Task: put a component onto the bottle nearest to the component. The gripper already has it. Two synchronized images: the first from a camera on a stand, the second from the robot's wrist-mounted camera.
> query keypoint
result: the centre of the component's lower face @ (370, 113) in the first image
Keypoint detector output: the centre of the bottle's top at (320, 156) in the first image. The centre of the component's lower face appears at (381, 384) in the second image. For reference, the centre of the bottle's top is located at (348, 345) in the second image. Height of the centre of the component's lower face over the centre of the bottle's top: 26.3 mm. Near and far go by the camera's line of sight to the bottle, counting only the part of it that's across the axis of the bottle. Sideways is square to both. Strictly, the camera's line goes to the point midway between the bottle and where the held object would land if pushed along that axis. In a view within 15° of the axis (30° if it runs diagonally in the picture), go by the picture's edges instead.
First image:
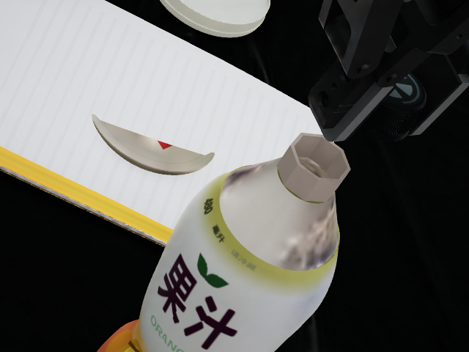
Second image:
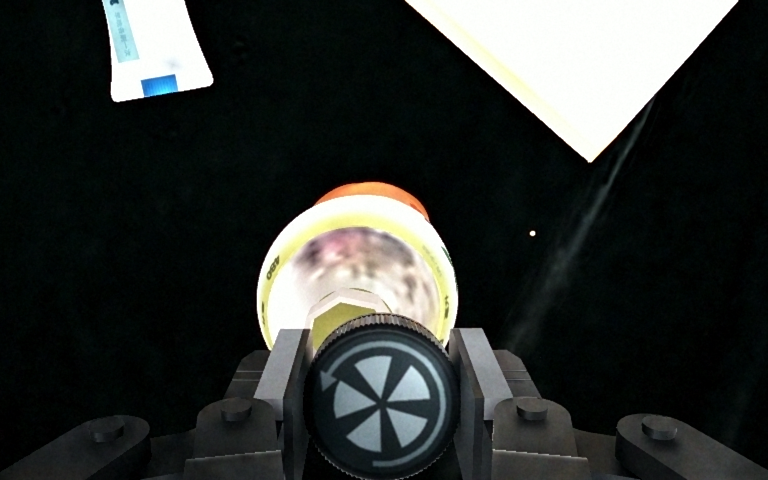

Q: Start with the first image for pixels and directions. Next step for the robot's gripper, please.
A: Tilt the component's tail end 4 deg right and 4 deg toward the camera, pivoting on its leading end. Move the component 6.1 mm left and 6.0 mm toward the camera. Then slide it straight on.
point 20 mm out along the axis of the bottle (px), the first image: (344, 122)
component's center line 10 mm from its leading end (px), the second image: (381, 396)
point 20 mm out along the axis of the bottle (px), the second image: (344, 369)
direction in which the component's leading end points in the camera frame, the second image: [-0.01, -0.02, 1.00]
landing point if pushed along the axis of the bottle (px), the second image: (382, 351)
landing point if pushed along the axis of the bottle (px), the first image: (339, 158)
